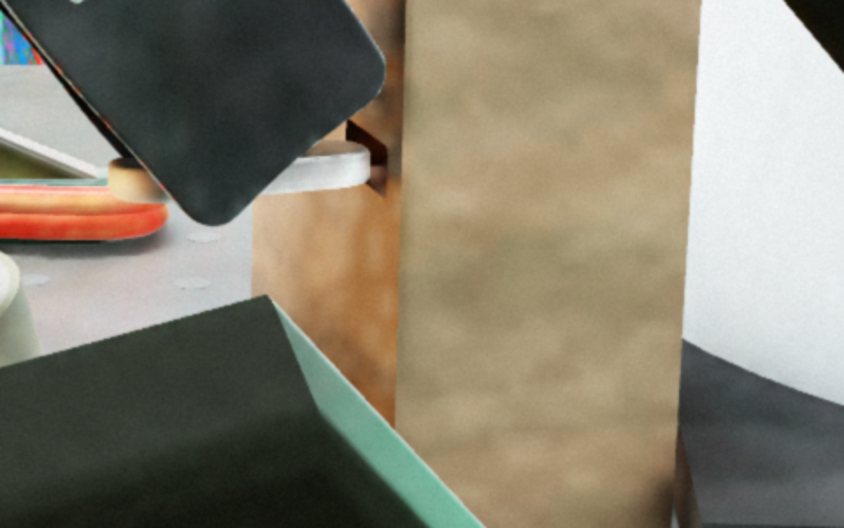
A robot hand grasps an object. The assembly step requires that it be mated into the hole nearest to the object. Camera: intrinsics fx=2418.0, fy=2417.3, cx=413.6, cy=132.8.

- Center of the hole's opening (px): x=365, y=157
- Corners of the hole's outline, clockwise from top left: x=346, y=116, x=387, y=147, x=386, y=200, x=345, y=167
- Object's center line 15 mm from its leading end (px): x=207, y=173
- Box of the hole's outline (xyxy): [345, 116, 387, 200]
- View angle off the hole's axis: 71.0°
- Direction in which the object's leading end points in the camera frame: [0.94, -0.08, 0.34]
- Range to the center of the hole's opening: 23.0 cm
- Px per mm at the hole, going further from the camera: 3.4
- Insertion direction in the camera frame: [0.94, -0.06, 0.34]
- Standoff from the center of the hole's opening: 2.0 mm
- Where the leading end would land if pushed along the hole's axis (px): x=384, y=159
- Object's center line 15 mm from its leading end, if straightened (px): x=207, y=171
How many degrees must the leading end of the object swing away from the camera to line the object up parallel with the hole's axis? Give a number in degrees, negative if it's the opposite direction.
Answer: 0.3
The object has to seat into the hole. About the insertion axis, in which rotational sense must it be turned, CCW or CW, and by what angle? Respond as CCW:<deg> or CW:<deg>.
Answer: CW:6.7
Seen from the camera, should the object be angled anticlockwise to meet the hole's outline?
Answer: No
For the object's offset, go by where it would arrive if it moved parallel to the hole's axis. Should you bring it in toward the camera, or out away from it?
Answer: Out away from it
